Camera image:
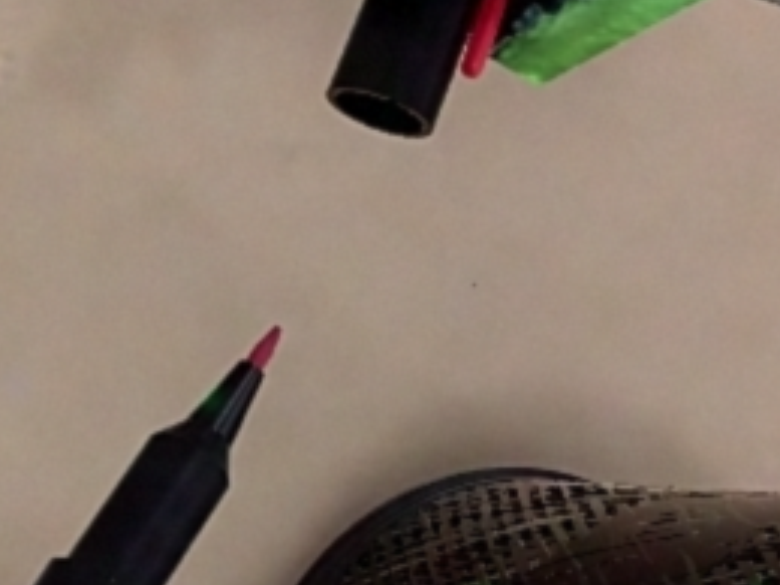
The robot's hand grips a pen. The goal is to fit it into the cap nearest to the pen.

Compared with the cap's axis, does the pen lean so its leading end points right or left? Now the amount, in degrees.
Right, 11°
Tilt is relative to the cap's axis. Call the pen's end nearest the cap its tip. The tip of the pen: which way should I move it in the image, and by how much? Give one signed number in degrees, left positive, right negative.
11°
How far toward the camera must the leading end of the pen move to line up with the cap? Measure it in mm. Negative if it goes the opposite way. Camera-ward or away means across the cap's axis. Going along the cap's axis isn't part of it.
-6
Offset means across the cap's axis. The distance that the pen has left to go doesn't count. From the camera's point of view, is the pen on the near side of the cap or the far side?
The near side.
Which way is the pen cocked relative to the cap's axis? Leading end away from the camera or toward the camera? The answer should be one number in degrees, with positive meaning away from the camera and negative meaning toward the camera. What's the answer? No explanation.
13
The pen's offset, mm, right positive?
-1 mm
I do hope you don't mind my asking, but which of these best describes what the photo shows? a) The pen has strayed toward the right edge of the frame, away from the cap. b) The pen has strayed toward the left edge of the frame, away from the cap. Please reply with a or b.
b
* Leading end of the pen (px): [279, 327]
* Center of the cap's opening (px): [378, 113]
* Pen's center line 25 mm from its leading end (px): [136, 541]
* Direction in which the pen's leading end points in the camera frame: [0.54, -0.78, 0.32]
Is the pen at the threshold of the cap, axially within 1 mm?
No
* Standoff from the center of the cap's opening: 24 mm
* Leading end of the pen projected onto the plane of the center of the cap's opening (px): [372, 90]
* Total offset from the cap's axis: 6 mm
